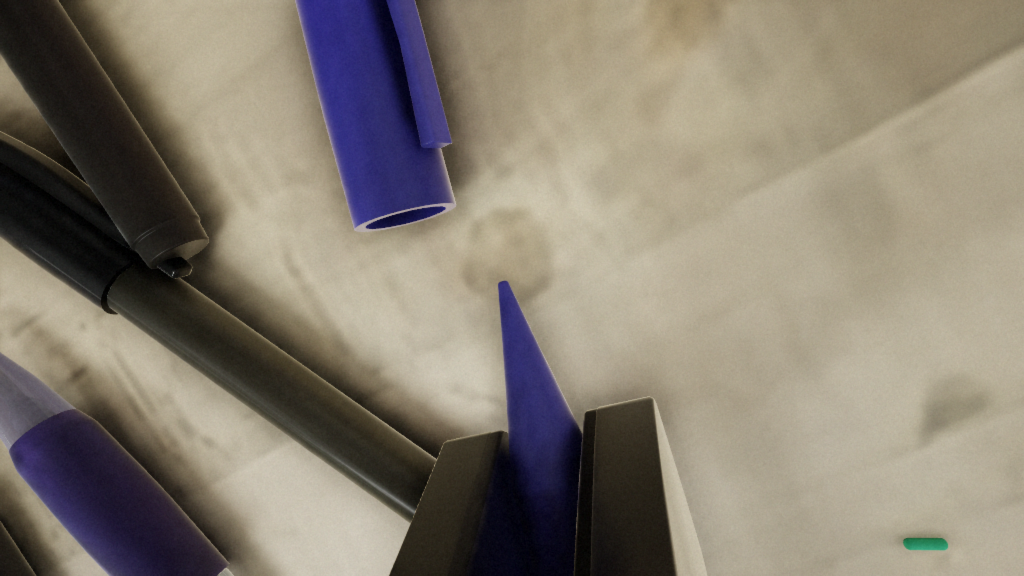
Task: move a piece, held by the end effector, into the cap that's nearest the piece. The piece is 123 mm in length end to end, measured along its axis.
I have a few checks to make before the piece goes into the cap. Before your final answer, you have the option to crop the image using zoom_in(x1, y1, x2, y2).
zoom_in(230, 36, 770, 576)
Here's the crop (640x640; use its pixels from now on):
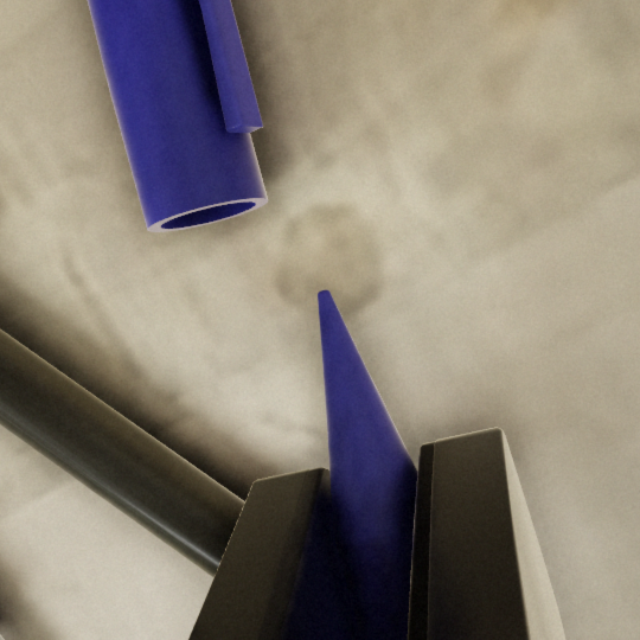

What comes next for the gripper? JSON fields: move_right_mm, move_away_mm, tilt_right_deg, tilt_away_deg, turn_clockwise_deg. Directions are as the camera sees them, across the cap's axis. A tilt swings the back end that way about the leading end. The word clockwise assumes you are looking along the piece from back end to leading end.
{"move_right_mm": -8.2, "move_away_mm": 8.1, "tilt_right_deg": 0, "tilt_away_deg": 6, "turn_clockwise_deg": 0}

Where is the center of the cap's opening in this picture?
(208, 215)

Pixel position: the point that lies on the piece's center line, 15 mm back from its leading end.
(369, 462)

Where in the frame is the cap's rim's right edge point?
(256, 203)

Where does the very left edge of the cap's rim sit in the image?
(160, 227)

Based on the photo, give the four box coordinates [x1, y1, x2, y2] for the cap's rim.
[161, 201, 255, 228]

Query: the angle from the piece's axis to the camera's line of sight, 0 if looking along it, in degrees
84.3°

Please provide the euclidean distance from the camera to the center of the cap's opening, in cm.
6.6 cm

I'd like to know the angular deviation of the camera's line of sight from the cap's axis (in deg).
81.8°

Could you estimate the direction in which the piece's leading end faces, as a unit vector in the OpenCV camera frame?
[-0.26, -0.96, 0.08]

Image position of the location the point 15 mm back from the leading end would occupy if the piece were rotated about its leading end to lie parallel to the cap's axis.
(368, 458)

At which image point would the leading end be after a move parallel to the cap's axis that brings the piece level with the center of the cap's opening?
(293, 179)
